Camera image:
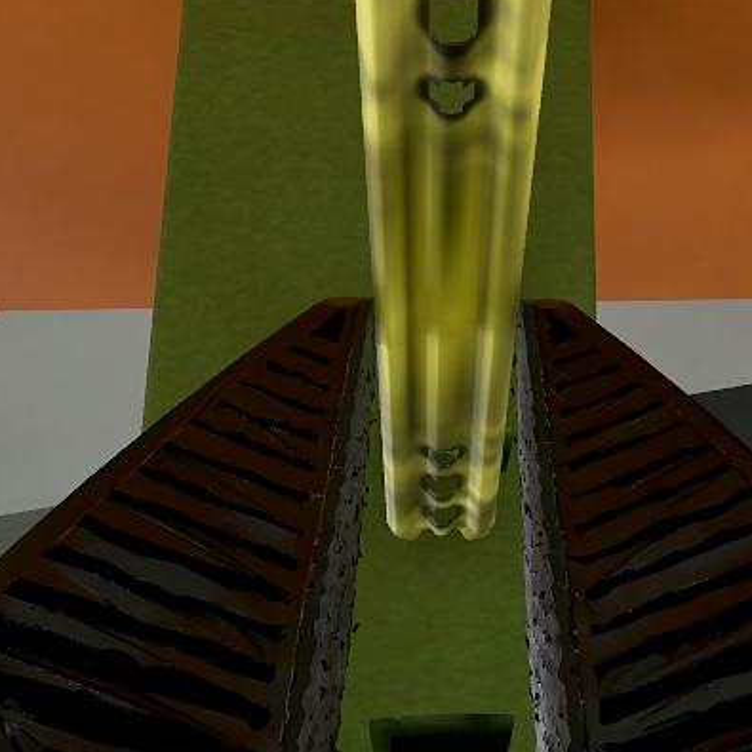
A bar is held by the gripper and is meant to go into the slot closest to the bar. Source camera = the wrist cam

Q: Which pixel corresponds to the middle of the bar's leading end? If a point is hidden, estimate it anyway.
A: [441, 532]

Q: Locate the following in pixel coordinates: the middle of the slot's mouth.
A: [446, 451]

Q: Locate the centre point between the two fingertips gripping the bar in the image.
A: [446, 321]

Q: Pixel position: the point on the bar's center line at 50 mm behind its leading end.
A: [444, 385]

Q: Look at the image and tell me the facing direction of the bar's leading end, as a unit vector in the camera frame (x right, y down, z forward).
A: [-0.12, 0.53, 0.84]

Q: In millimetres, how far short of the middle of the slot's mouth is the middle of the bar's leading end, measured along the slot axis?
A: Hard to tell from nearly end-on: probably 0 to 21 mm. A look from the side would settle it.

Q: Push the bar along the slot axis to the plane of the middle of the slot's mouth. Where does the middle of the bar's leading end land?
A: [446, 546]

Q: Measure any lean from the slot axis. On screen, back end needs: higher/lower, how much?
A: Lower, 6°

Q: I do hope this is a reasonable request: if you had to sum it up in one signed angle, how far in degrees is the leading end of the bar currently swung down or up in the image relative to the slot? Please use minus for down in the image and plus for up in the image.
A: -6°

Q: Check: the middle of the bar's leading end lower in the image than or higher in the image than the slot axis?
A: Lower

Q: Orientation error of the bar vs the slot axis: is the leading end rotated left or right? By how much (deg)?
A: Left, 5°
